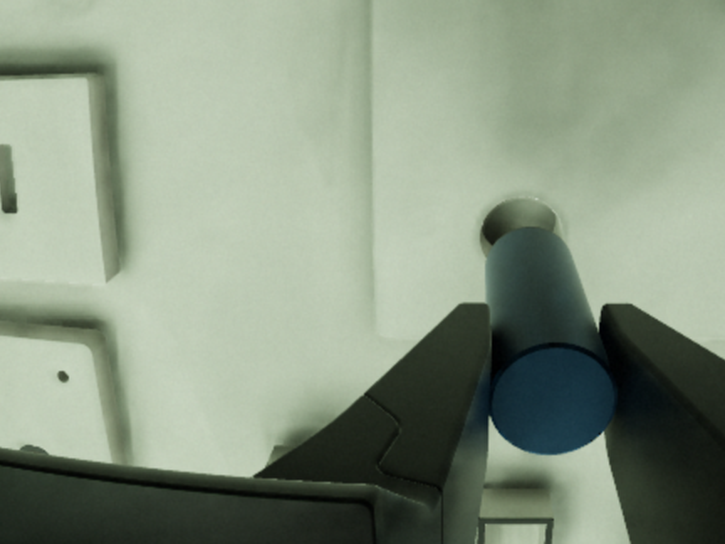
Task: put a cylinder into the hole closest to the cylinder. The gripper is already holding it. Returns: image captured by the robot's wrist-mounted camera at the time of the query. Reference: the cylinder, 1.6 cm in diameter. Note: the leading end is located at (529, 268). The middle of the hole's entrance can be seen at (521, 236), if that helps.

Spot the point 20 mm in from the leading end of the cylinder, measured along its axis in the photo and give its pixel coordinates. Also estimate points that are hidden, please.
(537, 311)
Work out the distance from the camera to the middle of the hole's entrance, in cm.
16.8 cm
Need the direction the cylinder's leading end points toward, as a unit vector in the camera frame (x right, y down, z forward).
[0.03, -0.22, 0.97]
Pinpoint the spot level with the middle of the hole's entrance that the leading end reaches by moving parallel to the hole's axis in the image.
(521, 228)
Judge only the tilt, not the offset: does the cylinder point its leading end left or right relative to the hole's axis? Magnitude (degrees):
0°
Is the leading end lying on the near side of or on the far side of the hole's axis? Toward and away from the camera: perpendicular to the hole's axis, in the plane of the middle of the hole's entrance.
Near side
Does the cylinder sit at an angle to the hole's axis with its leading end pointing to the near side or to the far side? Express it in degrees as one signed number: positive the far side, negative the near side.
0
